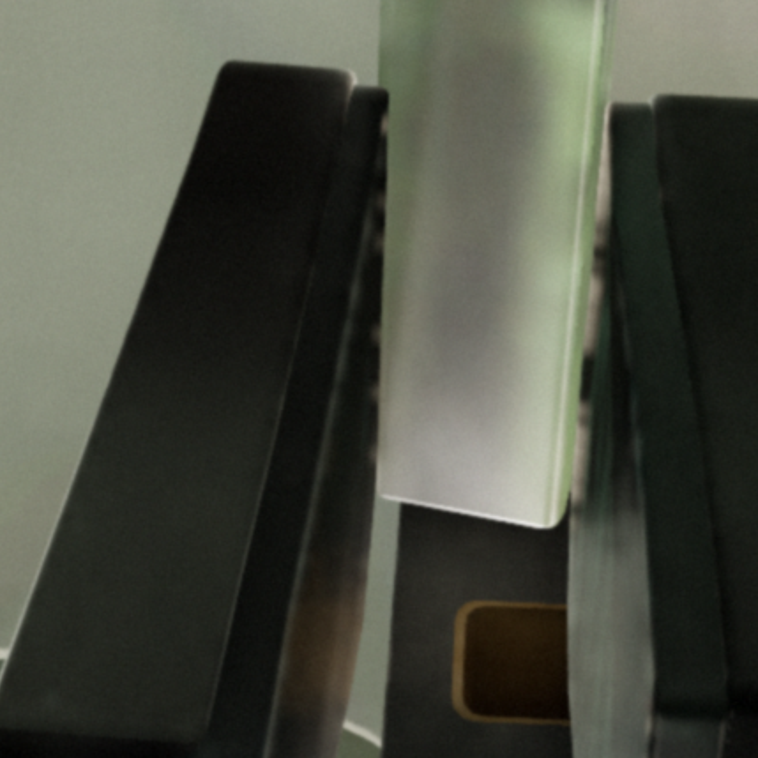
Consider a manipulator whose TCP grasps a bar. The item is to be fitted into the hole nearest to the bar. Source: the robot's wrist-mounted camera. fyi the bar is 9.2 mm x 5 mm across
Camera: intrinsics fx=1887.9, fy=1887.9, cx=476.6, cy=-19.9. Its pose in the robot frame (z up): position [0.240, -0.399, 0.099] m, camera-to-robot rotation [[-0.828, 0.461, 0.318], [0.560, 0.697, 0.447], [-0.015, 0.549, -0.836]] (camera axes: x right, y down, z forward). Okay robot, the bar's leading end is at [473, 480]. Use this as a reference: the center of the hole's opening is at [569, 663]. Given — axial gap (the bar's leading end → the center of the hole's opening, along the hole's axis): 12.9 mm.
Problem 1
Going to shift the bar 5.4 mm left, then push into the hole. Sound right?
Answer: Not yet. That move goes the wrong way. Tilt the bar's back end 4 degrees toward the camera, pivoting on its leading end. Twist it 11 degrees counterclockwise, as seen from its back end. Shift the bar 5.4 mm right. Then slide it straight in.
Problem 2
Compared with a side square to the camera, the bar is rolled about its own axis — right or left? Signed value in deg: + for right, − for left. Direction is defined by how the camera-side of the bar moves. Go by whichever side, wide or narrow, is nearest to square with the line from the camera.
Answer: -10
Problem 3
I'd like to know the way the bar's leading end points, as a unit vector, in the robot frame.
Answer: [0.59, 0.80, 0.07]
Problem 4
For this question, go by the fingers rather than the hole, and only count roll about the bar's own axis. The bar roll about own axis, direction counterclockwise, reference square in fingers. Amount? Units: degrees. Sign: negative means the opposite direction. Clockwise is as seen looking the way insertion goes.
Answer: -11
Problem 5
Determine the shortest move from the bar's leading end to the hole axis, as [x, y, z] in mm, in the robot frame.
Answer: [-4.3, 3.2, 0.3]
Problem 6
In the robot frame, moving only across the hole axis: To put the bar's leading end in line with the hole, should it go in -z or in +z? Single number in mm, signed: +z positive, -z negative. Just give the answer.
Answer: 0.3
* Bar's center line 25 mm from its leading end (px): [498, 26]
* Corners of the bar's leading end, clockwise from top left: [391, 427], [578, 462], [559, 537], [364, 500]
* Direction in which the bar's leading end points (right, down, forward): [-0.04, 0.87, 0.49]
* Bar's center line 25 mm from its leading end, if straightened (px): [493, 49]
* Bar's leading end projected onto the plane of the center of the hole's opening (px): [464, 654]
